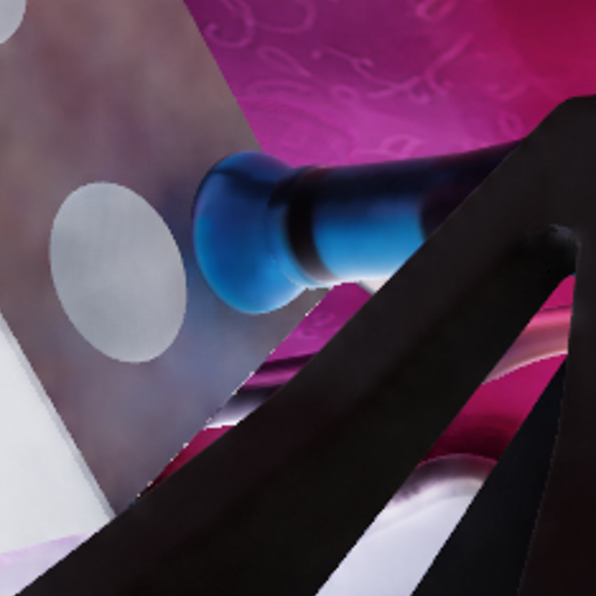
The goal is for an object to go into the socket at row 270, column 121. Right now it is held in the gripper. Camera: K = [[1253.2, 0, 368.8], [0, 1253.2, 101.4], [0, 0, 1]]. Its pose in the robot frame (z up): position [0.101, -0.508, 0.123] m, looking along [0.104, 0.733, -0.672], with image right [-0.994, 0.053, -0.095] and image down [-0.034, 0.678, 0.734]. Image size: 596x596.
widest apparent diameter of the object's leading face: 163 px
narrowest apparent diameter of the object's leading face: 119 px
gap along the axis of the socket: 0.44 cm
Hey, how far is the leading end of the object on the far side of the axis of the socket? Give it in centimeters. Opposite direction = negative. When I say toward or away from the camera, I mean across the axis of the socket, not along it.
1.59
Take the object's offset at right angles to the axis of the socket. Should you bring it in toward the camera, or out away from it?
In toward the camera
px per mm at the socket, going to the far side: 7.0
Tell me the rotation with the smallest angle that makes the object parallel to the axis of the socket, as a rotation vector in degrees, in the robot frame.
[9, -13, 0]
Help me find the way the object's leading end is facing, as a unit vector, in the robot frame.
[0.81, 0.52, -0.27]
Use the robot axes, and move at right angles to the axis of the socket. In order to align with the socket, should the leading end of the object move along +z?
yes
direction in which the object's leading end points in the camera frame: [-0.75, 0.13, 0.65]
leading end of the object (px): (248, 232)
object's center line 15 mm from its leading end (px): (350, 222)
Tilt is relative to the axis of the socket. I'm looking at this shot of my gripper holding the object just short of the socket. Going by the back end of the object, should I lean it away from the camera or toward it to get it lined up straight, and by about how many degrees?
Away from the camera, 11°
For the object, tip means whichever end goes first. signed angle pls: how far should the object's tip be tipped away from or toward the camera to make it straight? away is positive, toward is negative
-11°
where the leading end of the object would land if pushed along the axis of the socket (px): (218, 243)
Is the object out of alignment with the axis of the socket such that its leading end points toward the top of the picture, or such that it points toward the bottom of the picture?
up
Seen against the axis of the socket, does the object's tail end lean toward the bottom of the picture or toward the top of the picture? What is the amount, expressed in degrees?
11° down
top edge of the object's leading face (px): (229, 153)
